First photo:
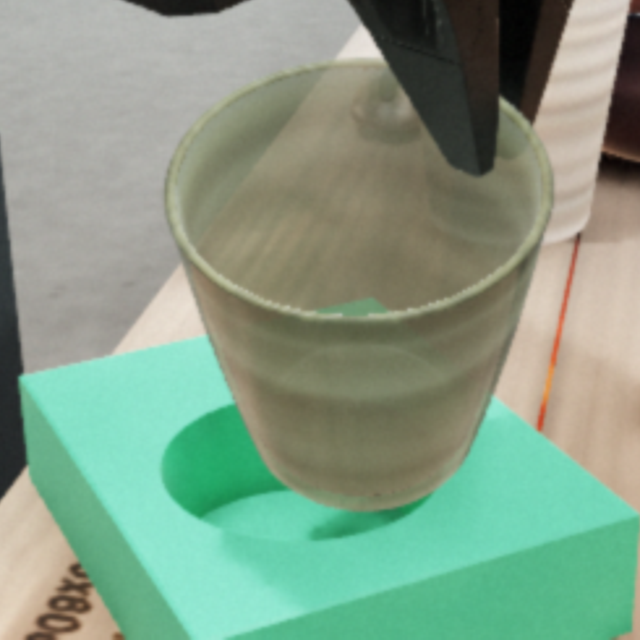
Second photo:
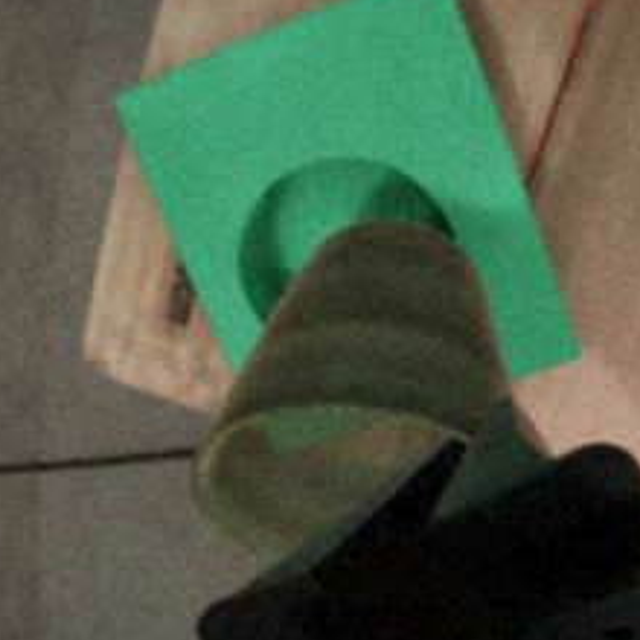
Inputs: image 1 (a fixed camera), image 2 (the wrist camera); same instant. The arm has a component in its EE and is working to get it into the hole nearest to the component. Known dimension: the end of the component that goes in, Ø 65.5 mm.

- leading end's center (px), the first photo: [363, 424]
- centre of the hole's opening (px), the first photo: [301, 461]
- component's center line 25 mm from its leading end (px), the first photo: [361, 357]
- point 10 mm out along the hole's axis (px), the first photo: [300, 425]
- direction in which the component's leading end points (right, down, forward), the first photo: [0.07, 0.70, 0.71]
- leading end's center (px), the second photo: [393, 286]
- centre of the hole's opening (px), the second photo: [347, 266]
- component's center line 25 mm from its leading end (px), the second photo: [384, 345]
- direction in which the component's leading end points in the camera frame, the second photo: [0.07, -0.57, 0.82]
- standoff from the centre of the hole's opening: 10.9 mm
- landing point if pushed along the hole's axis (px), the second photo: [395, 275]
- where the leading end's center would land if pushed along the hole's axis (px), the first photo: [363, 463]
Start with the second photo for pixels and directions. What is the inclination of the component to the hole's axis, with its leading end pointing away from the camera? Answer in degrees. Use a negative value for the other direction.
-21.8
